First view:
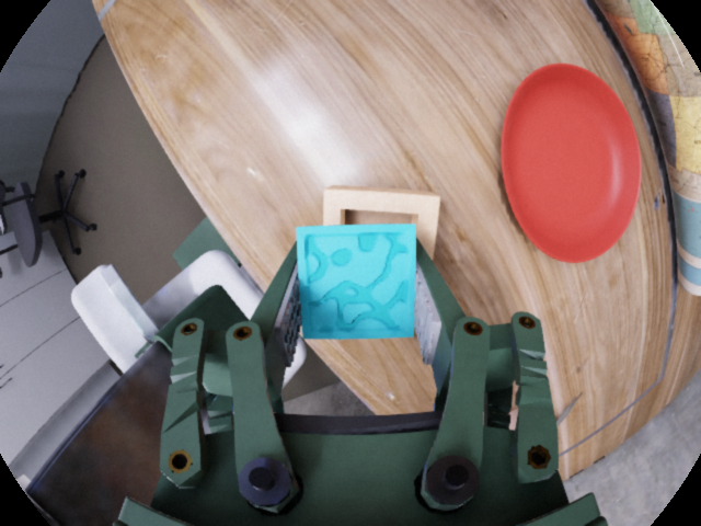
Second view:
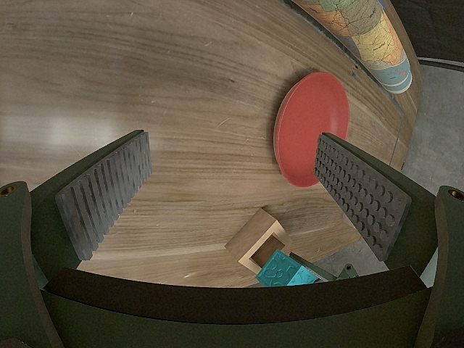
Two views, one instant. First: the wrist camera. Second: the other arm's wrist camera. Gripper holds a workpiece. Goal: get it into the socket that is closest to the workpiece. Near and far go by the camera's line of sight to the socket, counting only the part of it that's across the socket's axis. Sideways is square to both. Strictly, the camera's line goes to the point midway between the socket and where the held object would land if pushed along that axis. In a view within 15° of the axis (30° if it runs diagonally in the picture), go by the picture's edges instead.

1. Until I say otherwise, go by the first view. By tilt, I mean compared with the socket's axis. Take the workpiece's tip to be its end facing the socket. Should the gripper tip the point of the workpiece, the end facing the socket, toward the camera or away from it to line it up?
Toward the camera
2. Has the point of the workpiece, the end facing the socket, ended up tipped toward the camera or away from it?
Away from it
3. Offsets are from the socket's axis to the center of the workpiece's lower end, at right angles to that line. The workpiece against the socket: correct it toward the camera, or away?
toward the camera
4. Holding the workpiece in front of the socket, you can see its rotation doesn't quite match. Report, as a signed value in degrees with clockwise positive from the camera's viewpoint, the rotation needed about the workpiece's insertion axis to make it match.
+4.3 degrees
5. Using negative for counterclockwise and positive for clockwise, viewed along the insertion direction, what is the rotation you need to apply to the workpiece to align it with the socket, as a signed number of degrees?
+4.3°
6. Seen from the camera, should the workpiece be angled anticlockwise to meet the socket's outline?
No
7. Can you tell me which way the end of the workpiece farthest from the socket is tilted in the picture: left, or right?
Right
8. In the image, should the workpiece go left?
No
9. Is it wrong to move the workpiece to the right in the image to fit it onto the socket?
No
